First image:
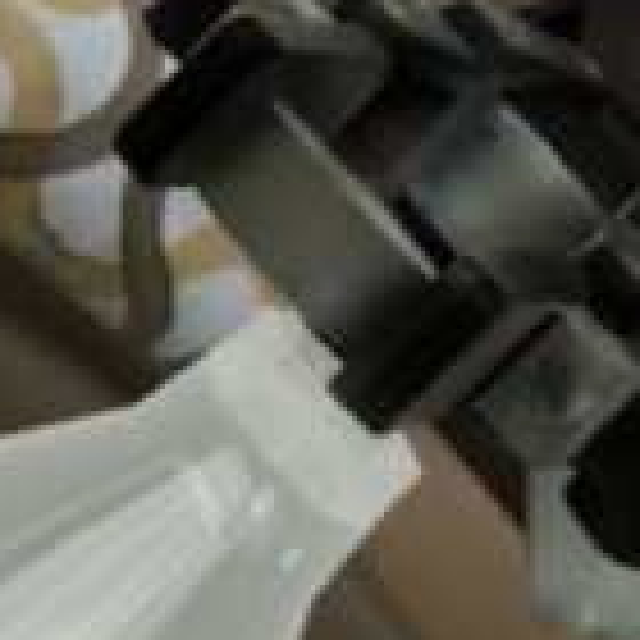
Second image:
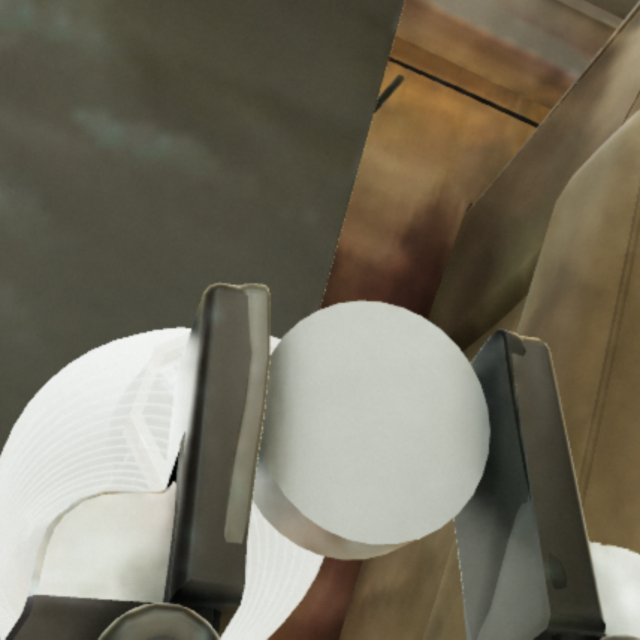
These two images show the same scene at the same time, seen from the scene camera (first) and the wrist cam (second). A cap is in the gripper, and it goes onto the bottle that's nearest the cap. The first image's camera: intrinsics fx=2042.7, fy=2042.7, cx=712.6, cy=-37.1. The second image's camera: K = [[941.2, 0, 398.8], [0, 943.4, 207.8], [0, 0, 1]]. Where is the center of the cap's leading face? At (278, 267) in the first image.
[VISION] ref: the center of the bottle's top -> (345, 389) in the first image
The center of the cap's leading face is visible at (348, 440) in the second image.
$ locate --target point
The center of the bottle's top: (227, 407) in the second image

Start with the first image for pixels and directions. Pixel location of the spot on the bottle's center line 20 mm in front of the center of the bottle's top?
(482, 260)
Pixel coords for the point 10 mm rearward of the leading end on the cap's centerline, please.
(346, 205)
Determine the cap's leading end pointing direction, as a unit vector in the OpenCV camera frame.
[-0.73, 0.67, -0.14]
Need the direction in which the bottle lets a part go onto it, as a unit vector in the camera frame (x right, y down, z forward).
[-0.73, 0.67, -0.13]
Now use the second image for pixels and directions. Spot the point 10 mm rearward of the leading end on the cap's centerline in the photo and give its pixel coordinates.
(372, 419)
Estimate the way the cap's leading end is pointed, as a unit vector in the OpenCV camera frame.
[-0.33, 0.45, 0.83]
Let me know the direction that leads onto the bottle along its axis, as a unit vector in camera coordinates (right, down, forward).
[-0.34, 0.46, 0.82]
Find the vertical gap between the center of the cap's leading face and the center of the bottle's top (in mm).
3 mm
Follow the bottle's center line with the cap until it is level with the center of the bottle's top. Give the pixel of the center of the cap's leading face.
(342, 445)
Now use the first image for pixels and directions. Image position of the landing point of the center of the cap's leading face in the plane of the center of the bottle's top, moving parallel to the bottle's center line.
(259, 284)
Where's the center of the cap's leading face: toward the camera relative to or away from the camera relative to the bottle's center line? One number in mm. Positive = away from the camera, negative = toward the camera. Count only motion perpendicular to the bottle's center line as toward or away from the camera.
6
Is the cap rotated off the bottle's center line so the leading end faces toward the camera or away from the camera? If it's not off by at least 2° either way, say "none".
none
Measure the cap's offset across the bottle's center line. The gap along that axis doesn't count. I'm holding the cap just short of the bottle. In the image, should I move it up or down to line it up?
down
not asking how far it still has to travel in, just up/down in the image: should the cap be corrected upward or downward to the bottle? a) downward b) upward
a
